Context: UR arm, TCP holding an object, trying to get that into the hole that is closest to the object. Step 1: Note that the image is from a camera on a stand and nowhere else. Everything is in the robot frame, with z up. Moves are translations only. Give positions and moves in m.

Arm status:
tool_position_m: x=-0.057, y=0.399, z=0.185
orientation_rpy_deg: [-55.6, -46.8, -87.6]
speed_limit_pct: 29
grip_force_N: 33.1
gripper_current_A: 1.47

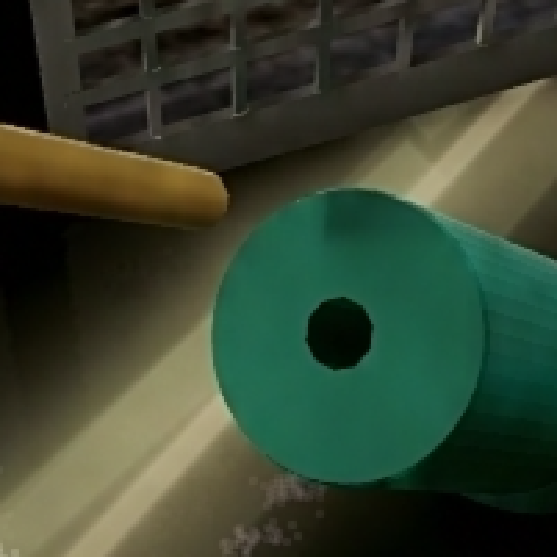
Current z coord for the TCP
0.185
